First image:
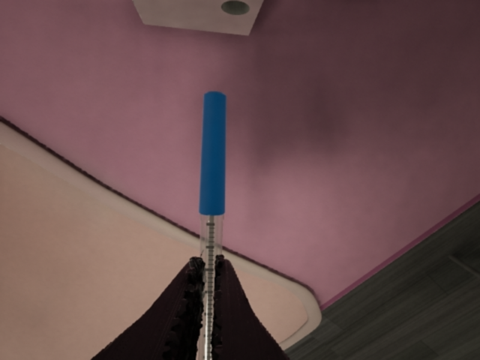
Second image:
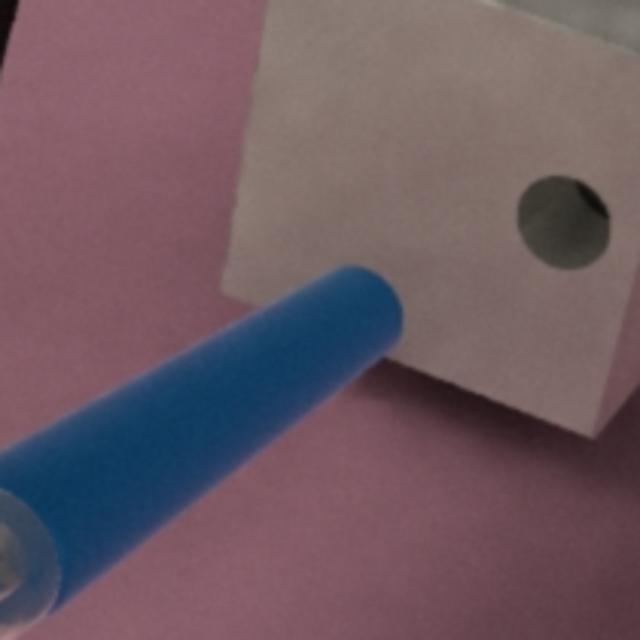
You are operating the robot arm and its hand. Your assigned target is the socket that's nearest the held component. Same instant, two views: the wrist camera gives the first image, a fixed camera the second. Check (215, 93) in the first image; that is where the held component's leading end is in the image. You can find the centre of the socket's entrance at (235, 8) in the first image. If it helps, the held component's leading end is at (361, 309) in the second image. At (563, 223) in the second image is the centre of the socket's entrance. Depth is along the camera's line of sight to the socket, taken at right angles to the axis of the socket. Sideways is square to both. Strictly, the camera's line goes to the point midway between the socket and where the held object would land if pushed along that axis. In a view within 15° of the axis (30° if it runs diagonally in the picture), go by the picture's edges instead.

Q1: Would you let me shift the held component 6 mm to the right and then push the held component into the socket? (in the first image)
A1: Not yet. Tilt the held component's tail end 3° further from the camera, pivoting on its leading end. Then make that move, and guide it straight in.
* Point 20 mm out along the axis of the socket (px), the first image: (232, 71)
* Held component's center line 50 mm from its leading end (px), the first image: (211, 238)
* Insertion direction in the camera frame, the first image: [0.05, -0.99, -0.13]
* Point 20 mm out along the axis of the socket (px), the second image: (470, 300)
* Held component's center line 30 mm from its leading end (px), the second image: (119, 469)
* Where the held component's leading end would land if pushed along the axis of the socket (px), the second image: (509, 202)
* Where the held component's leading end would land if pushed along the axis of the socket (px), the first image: (218, 5)

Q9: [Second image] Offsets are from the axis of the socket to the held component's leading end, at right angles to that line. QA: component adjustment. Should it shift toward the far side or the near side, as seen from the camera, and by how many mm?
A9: Near side, 3 mm

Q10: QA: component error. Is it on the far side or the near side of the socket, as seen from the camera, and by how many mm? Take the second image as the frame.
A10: Far side, 3 mm

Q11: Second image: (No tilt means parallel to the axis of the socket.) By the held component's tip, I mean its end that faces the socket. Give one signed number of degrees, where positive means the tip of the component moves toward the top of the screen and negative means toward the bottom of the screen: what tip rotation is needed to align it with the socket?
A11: 2

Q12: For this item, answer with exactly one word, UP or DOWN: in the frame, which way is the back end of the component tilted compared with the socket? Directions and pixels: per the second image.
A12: UP
